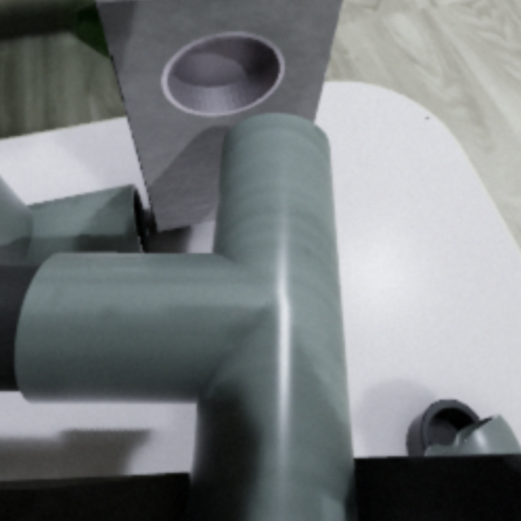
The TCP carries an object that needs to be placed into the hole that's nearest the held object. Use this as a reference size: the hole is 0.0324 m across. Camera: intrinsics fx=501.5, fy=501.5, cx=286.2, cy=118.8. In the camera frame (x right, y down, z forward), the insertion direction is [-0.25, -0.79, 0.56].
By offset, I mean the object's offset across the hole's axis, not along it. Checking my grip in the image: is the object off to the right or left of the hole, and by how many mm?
Right, 9.2 mm
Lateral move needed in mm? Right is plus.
-9.2 mm
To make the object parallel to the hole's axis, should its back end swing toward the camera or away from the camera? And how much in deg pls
away, 7 deg
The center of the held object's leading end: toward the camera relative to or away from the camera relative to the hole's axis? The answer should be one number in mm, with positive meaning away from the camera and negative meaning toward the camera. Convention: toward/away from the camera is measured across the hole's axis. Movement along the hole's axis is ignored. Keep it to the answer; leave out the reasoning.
15.9
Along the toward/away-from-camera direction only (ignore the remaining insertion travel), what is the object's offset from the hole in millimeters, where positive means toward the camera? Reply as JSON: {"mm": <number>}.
{"mm": -15.9}
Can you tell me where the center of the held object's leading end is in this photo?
(276, 147)
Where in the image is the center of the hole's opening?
(225, 77)
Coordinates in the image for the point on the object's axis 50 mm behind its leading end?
(274, 320)
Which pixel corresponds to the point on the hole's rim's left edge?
(169, 92)
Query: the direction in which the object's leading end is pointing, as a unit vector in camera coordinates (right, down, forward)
[0.00, -0.76, 0.65]
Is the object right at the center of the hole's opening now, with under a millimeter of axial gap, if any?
no
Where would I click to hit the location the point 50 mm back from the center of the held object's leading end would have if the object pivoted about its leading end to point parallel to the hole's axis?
(326, 319)
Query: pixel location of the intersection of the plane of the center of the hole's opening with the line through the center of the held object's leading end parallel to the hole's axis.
(263, 102)
